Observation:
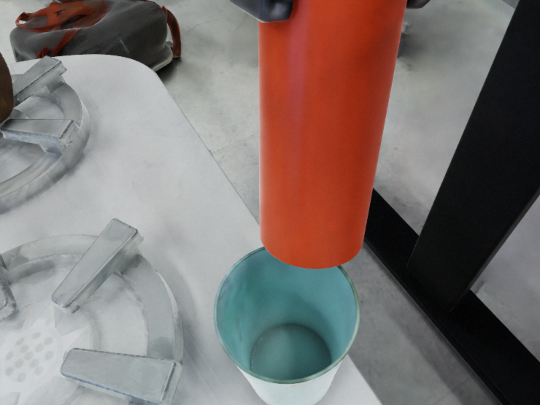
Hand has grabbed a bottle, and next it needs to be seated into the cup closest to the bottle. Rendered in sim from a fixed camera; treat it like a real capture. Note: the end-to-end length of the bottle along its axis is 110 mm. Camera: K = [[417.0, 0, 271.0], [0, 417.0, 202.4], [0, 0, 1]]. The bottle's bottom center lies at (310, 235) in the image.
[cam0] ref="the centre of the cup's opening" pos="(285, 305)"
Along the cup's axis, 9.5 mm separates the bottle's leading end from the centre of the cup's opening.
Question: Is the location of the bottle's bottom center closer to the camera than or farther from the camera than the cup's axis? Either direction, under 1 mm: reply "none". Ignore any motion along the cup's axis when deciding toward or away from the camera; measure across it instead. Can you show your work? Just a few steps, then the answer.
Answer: Bottom at (310, 235), cup at (285, 305)
Gap along the axis ≈ 9.5 mm
Pushed straight in, it lands at (310, 249)
Its miss has a component of 55.6 px farther from the camera
Scale that way ≈ 2.7 px/mm
Offset = 55.6 / 2.7 = 20.6 mm
Answer: Farther
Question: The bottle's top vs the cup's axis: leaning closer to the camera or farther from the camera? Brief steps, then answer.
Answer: If it were straight, the bottle would be seen about 32° from end-on
It's seen about 52° from end-on
Its top leans 52 - 32 = 20° farther from the camera, so its bottom points closer to the camera
Answer: Farther
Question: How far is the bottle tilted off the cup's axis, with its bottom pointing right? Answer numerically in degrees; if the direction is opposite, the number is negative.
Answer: -4
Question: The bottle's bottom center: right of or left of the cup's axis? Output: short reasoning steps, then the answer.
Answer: Bottom at (310, 235), cup at (285, 305)
Gap along the axis ≈ 9.5 mm
Pushed straight in, it lands at (310, 249)
Its miss has a component of 25.8 px right
Scale that way ≈ 2.98 px/mm
Offset = 25.8 / 2.98 = 8.7 mm
Answer: Right
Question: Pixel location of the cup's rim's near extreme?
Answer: (285, 379)
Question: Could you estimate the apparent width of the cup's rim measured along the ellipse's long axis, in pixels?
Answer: 140 px
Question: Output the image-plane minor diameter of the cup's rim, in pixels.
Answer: 133 px
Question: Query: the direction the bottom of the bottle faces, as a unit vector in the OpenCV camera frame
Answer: [-0.02, 0.83, 0.55]
